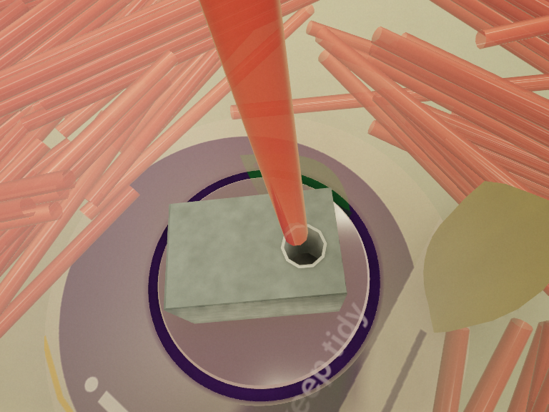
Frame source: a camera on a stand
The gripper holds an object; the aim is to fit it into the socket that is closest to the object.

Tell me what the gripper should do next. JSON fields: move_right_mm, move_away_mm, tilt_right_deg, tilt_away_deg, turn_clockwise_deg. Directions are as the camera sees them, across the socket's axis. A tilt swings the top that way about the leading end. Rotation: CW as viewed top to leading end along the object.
{"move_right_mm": 1.7, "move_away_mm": -0.3, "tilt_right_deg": 2, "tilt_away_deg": 5, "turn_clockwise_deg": 0}
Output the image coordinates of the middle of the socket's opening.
(303, 245)
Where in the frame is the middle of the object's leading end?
(295, 234)
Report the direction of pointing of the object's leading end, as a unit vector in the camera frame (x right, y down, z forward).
[0.12, 0.33, 0.94]
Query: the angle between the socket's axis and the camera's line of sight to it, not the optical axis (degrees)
18
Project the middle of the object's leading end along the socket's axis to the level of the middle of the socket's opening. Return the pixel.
(296, 244)
